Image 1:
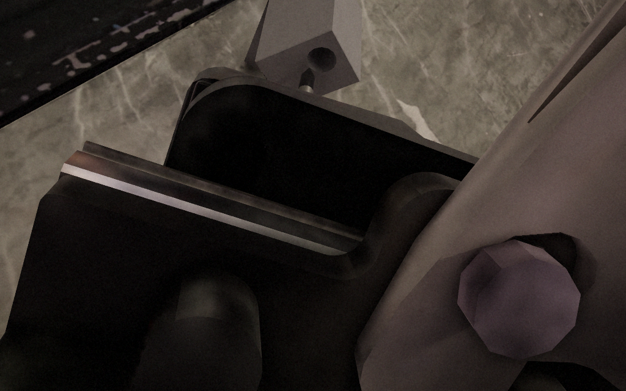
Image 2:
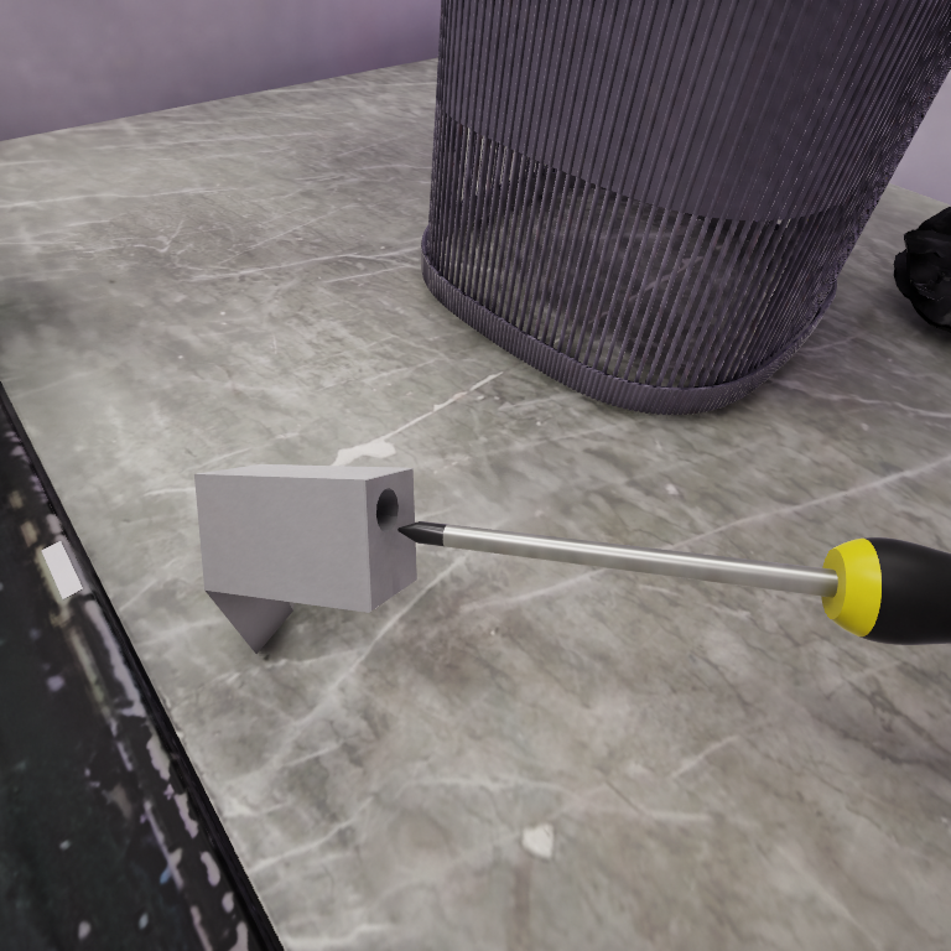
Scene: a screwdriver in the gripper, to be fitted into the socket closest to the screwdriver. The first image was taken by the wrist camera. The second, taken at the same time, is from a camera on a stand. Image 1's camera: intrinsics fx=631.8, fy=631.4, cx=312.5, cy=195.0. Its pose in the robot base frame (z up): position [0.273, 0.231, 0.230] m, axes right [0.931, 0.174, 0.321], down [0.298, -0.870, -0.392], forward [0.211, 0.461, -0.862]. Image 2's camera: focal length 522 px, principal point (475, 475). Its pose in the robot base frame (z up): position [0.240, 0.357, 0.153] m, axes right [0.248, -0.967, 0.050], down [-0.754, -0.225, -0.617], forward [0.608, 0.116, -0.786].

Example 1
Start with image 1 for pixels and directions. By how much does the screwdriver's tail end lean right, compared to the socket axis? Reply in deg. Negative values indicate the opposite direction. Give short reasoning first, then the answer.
Leading end at (309, 68)
10 mm back along its center line: (306, 84)
If it were straight, that would be at (307, 83)
The difference has a component of 0.6 px left
At about 2.58 px/mm, that's 0.6 / 2.58 = 0.2 mm
Its tail end leans asin(0.2 / 10) = 1° that way, so its leading end points right
=> -1
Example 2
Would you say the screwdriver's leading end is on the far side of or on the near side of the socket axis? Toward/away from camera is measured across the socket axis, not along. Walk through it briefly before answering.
Image 1: leading end at (309, 68), socket at (321, 60)
Image 2: leading end at (398, 529), socket at (387, 510)
Let g be the gap along the axis, d the offset away from image 1's camera, and s the offset to the right in image 1
s ≈ -4.4 mm
In image 1 it looks 3.8 mm out along the axis: 0.55 g + 0.84 d + 0.01 s = 3.8
In image 2 it looks 3.2 mm out along the axis: 0.87 g + 0.47 d + 0.17 s = 3.2
Solving: g = 3.2 mm, d = 2.5 mm
=> Far side
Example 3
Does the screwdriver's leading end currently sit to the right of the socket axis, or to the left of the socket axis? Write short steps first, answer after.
Leading end at (309, 68), socket at (321, 60)
Gap along the axis ≈ 3.3 mm
Pushed straight in, it lands at (309, 64)
Its miss has a component of 11.1 px left
Scale that way ≈ 2.49 px/mm
Offset = 11.1 / 2.49 = 4.5 mm
=> Left
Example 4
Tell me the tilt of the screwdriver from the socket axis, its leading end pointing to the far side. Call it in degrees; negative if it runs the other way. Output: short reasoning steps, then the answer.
If it were straight, the screwdriver would be seen about 34° from end-on
It's seen about 38° from end-on
Its tail end leans 38 - 34 = 4° to the far side, so its leading end points to the near side
=> -4
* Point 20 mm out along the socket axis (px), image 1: (318, 89)
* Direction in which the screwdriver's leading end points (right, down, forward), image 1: [0.10, -0.75, 0.65]
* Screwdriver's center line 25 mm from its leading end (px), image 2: (487, 540)
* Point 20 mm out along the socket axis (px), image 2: (455, 514)
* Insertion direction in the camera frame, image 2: [-0.94, -0.03, 0.35]
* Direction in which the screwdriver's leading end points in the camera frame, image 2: [-0.95, -0.08, 0.30]
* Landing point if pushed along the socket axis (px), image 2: (388, 528)
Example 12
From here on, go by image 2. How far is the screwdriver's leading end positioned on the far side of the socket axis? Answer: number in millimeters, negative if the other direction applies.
0.9
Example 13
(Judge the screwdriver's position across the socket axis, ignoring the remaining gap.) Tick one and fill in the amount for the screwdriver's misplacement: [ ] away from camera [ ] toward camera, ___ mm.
Away from camera, 0.9 mm
